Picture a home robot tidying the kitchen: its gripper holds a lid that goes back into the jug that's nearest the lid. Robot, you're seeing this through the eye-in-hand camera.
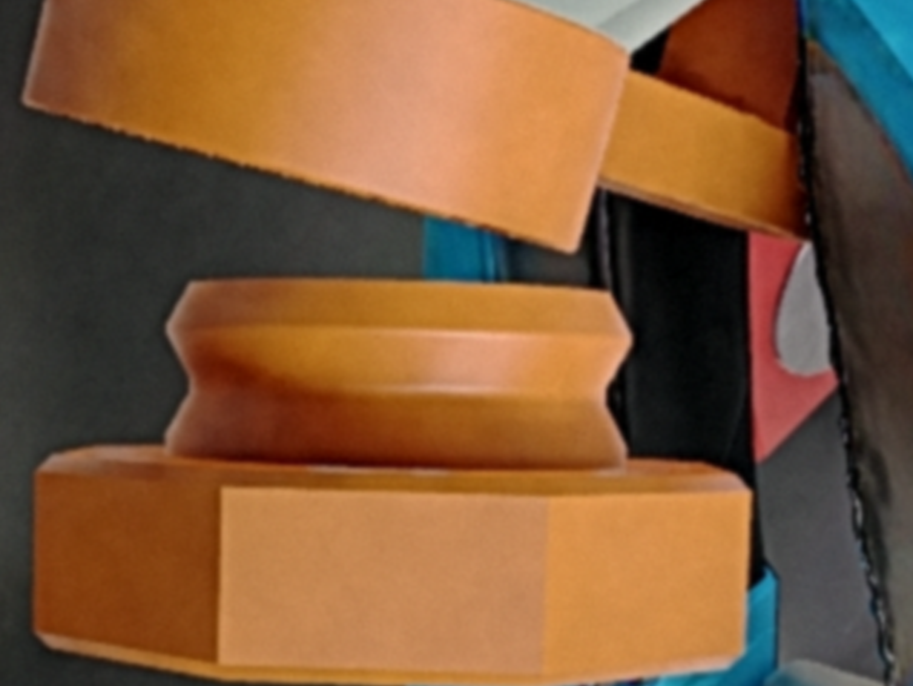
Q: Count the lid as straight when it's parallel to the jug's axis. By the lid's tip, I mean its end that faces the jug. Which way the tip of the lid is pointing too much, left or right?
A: It points too much to the left.
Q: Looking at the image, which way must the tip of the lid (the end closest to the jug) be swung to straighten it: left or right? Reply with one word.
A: right
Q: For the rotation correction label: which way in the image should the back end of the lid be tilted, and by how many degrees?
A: Left, 13°
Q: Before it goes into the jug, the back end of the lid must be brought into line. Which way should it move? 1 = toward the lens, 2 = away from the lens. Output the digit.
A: 2
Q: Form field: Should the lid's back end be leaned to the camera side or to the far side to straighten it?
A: The back end should be leaned 4° to the far side.
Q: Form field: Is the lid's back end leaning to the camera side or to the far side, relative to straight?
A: The back end leans 4° to the camera side.
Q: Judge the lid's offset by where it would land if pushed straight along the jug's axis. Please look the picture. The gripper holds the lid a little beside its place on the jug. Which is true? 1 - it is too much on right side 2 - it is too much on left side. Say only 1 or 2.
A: 1
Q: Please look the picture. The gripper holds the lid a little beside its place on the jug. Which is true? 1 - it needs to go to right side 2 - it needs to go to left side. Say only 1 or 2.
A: 2
